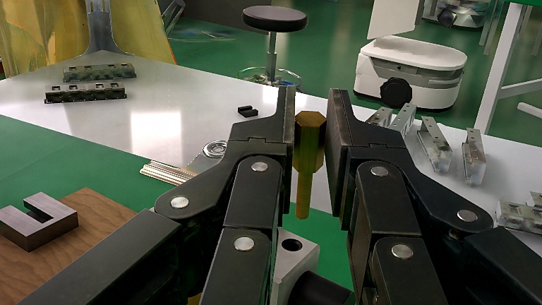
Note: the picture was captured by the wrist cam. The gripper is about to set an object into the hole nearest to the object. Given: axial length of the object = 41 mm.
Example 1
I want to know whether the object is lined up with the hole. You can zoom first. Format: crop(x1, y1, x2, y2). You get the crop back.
crop(250, 150, 400, 300)
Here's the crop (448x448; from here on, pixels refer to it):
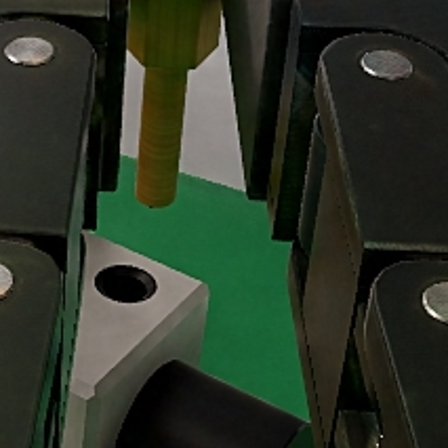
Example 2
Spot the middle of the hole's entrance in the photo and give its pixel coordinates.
(125, 283)
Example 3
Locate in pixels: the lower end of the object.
(155, 199)
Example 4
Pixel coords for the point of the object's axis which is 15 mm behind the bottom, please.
(163, 100)
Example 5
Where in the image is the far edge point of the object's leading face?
(156, 185)
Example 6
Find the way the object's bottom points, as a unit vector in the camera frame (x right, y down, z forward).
[-0.03, 0.83, 0.56]
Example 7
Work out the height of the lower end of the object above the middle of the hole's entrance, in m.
0.0148 m
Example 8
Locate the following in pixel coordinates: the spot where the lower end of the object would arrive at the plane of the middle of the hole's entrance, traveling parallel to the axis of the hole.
(143, 297)
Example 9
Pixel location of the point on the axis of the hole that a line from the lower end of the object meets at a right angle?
(136, 185)
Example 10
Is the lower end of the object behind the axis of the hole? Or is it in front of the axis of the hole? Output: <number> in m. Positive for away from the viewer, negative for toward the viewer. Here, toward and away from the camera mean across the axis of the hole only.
-0.0025
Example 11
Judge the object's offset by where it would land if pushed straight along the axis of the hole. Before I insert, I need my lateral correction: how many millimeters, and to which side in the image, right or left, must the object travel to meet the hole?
2.5 mm, left
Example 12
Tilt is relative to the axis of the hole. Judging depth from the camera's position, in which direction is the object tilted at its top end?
Toward the camera's position
